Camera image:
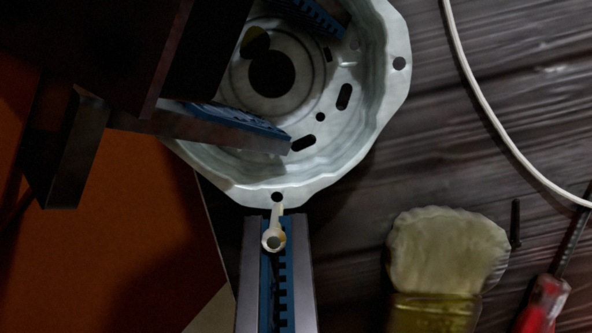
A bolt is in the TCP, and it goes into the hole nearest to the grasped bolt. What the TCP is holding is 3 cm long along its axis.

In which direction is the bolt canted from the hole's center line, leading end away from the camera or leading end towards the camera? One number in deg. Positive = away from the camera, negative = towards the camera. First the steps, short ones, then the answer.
If it were straight, the bolt would be seen about 19° from end-on
It's seen about 20° from end-on
Its back end leans 20 - 19 = 1° away from the camera, so its leading end points towards the camera
So: -1
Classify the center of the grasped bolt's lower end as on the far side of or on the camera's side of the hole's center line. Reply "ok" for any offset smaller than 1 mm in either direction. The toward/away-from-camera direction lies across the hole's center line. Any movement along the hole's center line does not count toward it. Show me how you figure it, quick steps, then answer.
Leading end at x=278, y=207, hole at x=276, y=197
Gap along the axis ≈ 2.0 mm
Pushed straight in, it lands at x=278, y=205
Its miss has a component of 7.5 px away from the camera
Scale that way ≈ 2.52 px/mm
Offset = 7.5 / 2.52 = 3.0 mm
So: far side
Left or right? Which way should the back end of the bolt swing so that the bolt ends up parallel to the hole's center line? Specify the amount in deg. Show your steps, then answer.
Leading end at x=278, y=207
30 mm back along its center line: x=273, y=242
If it were straight, that would be at x=272, y=240
The difference has a component of 1.1 px right
At about 3.44 px/mm, that's 1.1 / 3.44 = 0.3 mm
Its back end leans asin(0.3 / 30) = 1° that way, so its leading end points left
So: left, 1 degree
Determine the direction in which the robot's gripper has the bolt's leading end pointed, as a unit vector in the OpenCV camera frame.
[-0.01, -0.23, 0.97]
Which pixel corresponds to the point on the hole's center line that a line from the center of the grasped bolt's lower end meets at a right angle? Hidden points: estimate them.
x=276, y=199
